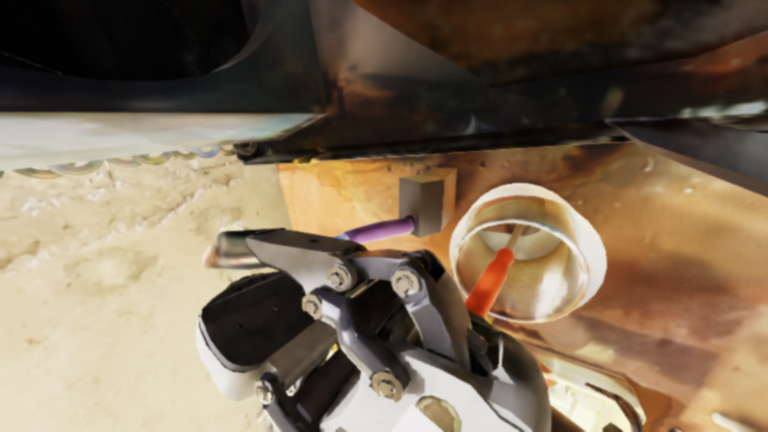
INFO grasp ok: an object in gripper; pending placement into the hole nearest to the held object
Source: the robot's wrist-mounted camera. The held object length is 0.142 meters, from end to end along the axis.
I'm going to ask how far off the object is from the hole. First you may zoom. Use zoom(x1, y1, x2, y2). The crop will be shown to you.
zoom(340, 180, 440, 280)
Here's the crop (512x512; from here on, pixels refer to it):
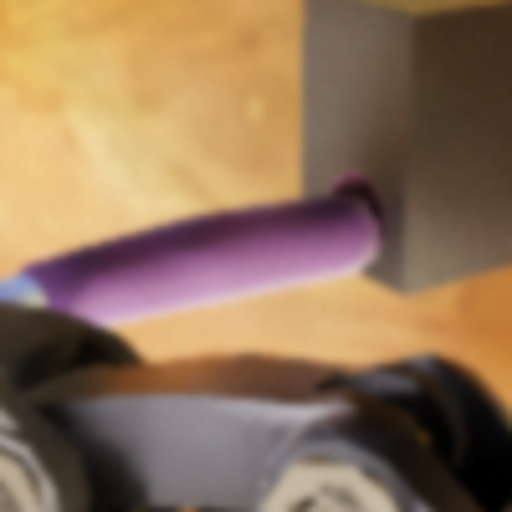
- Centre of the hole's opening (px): [357, 213]
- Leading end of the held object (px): [347, 233]
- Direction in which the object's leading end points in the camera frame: [0.67, -0.08, 0.73]
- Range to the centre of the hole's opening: 21.6 cm
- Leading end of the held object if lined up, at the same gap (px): [343, 216]
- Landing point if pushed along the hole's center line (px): [361, 230]

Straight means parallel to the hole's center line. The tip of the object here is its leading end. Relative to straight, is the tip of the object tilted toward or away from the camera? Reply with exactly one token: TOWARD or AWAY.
AWAY

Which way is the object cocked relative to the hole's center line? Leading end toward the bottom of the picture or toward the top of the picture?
Down

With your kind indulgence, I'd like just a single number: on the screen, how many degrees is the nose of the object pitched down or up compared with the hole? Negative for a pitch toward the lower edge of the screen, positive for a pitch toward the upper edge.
-3°
